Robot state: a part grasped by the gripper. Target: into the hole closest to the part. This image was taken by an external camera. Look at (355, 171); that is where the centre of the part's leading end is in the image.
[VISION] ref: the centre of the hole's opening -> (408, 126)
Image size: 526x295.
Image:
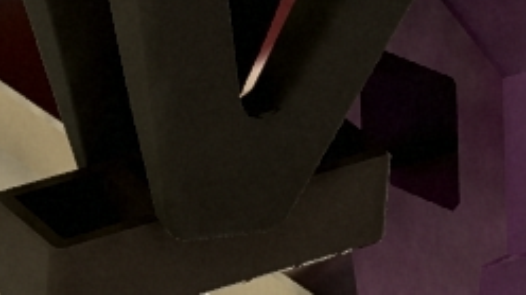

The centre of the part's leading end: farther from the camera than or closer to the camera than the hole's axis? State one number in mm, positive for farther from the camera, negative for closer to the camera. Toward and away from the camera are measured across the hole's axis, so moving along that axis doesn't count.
-1.2

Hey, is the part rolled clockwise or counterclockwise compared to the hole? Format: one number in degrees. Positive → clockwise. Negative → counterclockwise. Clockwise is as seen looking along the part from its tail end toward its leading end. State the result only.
12

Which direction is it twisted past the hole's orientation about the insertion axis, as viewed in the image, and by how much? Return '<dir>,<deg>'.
clockwise,12

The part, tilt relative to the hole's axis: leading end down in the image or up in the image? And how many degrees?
Up, 1°

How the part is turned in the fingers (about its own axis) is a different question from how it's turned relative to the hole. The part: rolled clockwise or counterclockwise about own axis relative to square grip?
Clockwise
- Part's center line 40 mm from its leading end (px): (49, 260)
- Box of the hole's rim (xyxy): [358, 39, 460, 214]
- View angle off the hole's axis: 56°
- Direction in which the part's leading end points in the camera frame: [0.84, -0.21, 0.50]

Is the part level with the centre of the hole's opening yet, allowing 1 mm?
No
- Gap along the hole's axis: 9.1 mm
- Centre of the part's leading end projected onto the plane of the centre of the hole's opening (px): (422, 153)
